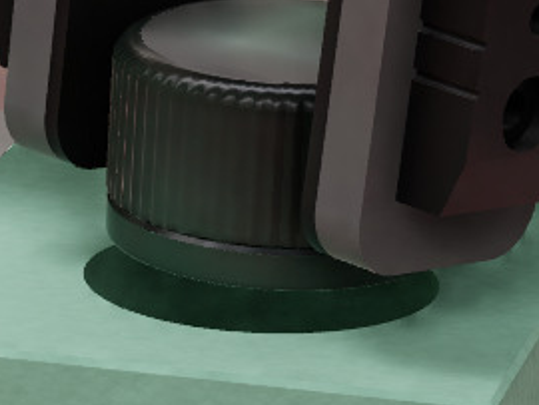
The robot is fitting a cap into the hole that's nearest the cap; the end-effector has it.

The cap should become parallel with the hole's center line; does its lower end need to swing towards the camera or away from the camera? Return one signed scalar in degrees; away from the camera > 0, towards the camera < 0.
-1
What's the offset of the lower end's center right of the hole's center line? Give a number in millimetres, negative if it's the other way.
1.3
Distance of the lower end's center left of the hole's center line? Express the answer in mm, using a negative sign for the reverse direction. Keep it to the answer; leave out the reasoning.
-1.3
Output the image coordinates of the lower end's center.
[278, 235]
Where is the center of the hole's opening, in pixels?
[261, 278]
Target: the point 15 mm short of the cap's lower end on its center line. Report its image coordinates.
[287, 68]
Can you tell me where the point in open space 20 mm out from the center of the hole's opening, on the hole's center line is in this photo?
[270, 53]
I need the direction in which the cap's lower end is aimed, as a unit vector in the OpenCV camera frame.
[-0.05, 0.94, 0.33]
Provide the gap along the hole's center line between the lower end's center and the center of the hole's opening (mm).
3.6 mm
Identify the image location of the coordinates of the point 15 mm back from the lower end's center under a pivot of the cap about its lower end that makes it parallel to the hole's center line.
[285, 66]
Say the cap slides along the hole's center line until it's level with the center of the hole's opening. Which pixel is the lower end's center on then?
[277, 275]
